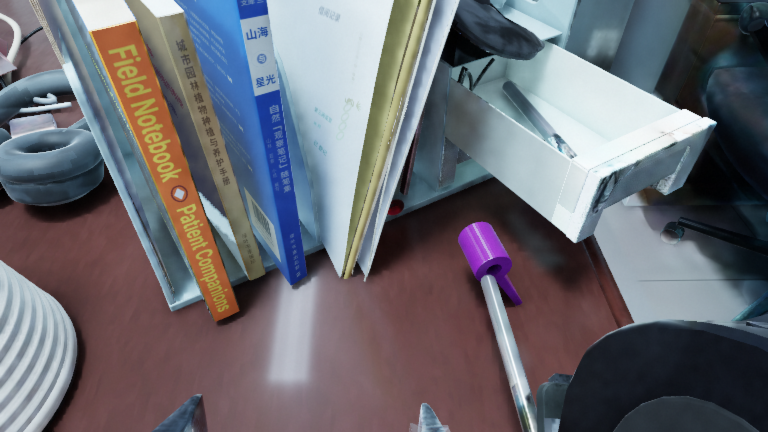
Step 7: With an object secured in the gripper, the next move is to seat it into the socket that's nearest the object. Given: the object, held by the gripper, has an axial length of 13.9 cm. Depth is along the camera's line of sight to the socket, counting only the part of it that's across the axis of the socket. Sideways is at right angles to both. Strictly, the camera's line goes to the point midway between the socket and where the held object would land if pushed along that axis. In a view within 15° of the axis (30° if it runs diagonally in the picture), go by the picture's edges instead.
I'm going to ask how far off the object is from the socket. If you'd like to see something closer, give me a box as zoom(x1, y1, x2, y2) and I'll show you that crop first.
zoom(430, 240, 530, 340)
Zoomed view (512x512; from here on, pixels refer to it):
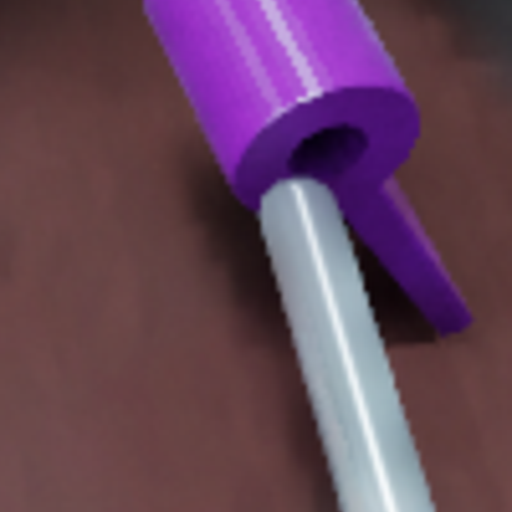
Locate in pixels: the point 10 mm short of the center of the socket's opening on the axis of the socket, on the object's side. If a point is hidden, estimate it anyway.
(358, 211)
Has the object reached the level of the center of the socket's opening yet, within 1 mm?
no
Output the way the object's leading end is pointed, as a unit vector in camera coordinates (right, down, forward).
[-0.05, -0.60, 0.80]
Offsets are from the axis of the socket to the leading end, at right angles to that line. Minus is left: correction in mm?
6.4 mm
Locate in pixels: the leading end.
(293, 195)
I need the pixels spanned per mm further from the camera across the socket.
4.4
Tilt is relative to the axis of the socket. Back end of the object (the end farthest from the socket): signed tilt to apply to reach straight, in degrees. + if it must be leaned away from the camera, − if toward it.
11°
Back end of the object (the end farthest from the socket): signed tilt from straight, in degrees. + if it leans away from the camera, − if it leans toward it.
-11°
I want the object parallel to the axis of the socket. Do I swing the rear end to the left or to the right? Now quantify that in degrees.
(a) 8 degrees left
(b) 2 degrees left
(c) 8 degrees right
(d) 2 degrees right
c
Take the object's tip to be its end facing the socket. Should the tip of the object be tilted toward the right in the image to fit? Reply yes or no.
no
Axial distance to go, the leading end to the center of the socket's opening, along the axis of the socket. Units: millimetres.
4.4 mm
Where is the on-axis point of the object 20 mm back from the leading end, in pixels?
(327, 308)
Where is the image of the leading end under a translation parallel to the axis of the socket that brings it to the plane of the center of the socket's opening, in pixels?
(280, 170)
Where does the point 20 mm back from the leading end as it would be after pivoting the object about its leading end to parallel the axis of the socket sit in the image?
(356, 317)
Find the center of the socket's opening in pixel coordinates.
(327, 153)
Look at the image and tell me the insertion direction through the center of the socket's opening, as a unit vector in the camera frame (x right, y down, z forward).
[-0.25, -0.67, 0.70]
